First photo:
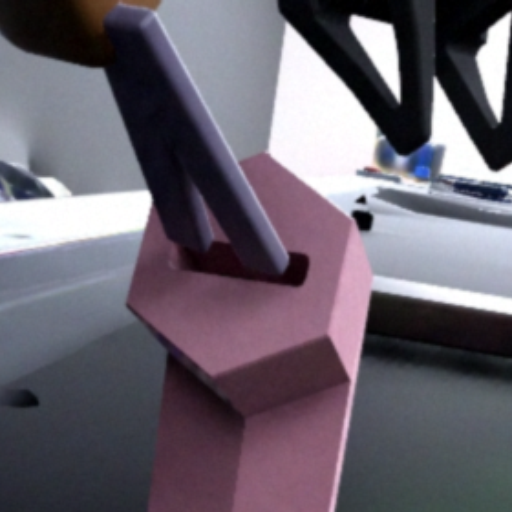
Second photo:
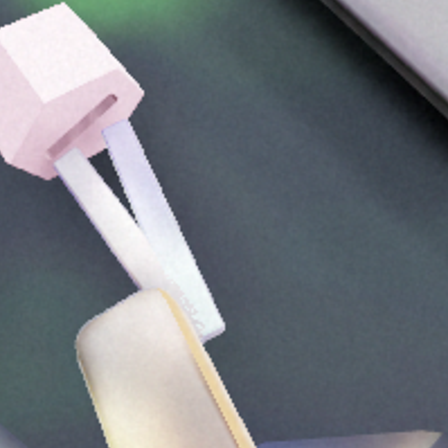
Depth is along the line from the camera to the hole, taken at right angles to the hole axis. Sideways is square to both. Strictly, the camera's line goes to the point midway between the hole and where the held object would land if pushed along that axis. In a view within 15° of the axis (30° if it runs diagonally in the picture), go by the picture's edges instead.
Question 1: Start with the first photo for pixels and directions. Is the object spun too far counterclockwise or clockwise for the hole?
Clockwise

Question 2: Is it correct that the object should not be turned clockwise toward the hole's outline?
Yes

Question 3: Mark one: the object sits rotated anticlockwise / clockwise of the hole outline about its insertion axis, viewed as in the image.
clockwise

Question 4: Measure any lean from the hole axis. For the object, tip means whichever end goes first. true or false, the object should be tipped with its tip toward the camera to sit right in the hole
false

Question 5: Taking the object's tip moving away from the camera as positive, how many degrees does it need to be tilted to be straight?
12.5°

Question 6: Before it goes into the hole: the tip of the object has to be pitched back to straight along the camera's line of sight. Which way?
Away from the lens
